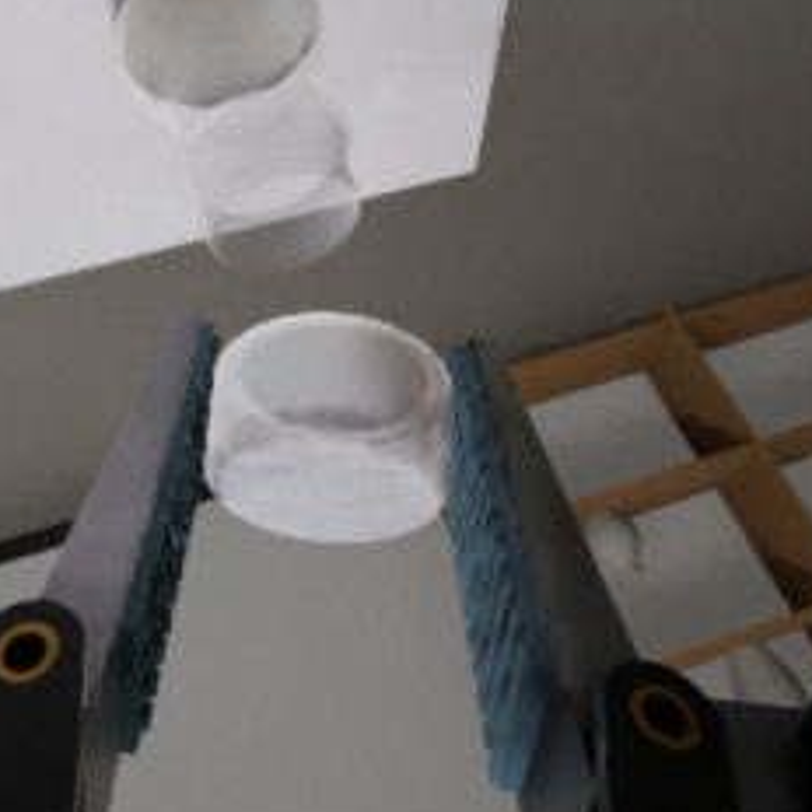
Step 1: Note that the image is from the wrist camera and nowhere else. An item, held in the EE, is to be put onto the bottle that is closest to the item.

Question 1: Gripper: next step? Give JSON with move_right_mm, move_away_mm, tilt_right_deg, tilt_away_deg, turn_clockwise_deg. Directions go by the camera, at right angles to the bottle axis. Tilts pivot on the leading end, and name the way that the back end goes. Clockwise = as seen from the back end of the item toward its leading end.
{"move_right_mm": 1.1, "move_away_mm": -1.4, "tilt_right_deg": 19, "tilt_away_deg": 11, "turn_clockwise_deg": 0}
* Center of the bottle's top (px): [282, 215]
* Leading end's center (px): [332, 382]
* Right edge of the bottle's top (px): [358, 189]
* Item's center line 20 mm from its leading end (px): [325, 491]
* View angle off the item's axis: 57°
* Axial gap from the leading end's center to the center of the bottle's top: 37.8 mm
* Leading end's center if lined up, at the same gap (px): [337, 377]
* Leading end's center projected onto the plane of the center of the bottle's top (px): [278, 220]
